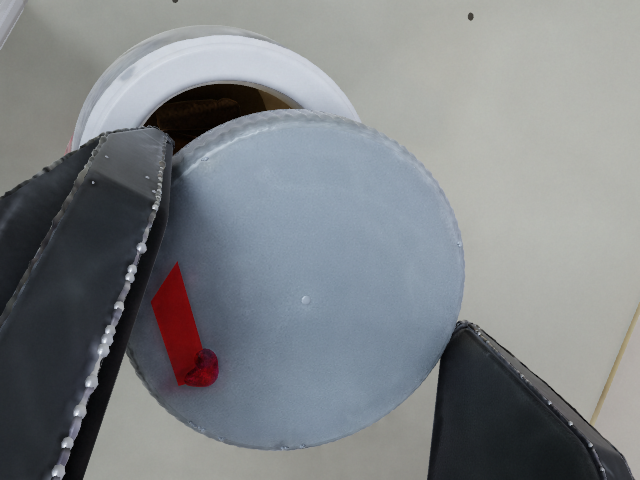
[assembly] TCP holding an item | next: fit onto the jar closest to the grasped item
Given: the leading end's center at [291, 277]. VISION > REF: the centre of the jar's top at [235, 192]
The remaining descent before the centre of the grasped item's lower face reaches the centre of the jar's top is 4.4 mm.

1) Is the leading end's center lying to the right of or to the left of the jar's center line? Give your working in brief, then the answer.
Leading end at [291, 277], jar at [235, 192]
Gap along the axis ≈ 4.4 mm
Pushed straight on, it lands at [285, 269]
Its miss has a component of 48.3 px to the right
Scale that way ≈ 6.38 px/mm
Offset = 48.3 / 6.38 = 7.6 mm
Final answer: Right
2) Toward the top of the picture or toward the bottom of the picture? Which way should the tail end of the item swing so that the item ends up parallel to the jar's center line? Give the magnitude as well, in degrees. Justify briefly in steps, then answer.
Leading end at [291, 277]
10 mm back along its center line: [307, 301]
If it were straight, that would be at [307, 301]
The difference has a component of 0.5 px toward the bottom of the picture
At about 6.81 px/mm, that's 0.5 / 6.81 = 0.1 mm
Its tail end leans asin(0.1 / 10) = 1° that way, so its leading end points toward the top of the picture
Final answer: 1° up
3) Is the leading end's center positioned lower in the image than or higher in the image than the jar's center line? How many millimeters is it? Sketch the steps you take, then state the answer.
Leading end at [291, 277], jar at [235, 192]
Gap along the axis ≈ 4.4 mm
Pushed straight on, it lands at [285, 269]
Its miss has a component of 79.5 px toward the bottom of the picture
Scale that way ≈ 6.22 px/mm
Offset = 79.5 / 6.22 = 12.8 mm
Final answer: 12.8 mm lower
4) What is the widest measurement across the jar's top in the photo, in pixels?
294
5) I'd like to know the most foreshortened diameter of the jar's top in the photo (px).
281
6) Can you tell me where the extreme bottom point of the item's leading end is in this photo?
[293, 423]
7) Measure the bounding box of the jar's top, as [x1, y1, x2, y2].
[78, 43, 372, 326]
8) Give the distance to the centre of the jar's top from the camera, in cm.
9.1 cm
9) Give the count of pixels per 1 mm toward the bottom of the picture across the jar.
6.5
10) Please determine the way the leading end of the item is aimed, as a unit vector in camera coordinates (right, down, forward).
[-0.26, -0.27, 0.93]
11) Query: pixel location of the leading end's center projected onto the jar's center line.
[239, 198]
